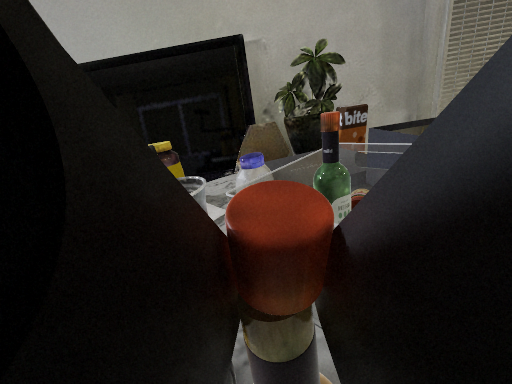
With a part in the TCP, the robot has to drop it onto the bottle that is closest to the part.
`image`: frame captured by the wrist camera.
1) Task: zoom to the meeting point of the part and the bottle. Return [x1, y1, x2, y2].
[170, 130, 390, 350]
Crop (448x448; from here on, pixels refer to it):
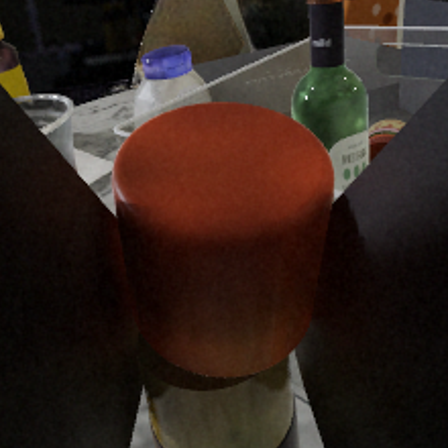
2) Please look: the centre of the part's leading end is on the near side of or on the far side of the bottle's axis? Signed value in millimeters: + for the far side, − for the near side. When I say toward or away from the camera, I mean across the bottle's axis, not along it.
0
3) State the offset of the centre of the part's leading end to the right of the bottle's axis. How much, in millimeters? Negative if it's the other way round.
2
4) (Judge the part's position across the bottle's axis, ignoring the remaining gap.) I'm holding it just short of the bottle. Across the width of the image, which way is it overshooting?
To the right.
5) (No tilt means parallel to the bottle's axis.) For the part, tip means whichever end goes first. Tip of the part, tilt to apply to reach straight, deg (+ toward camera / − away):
12.9°
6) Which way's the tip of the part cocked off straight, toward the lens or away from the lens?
Away
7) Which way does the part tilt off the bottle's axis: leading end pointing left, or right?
left
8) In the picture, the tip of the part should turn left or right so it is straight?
right
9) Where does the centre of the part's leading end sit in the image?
[220, 287]
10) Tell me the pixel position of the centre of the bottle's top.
[208, 321]
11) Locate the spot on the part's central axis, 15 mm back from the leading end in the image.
[221, 203]
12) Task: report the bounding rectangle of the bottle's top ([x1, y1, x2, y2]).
[133, 271, 286, 390]
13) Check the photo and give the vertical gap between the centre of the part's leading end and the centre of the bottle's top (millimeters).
5
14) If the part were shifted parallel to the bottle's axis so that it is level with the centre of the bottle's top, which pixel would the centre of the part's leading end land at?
[224, 317]
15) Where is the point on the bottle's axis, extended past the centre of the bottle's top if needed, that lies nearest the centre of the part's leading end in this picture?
[203, 292]
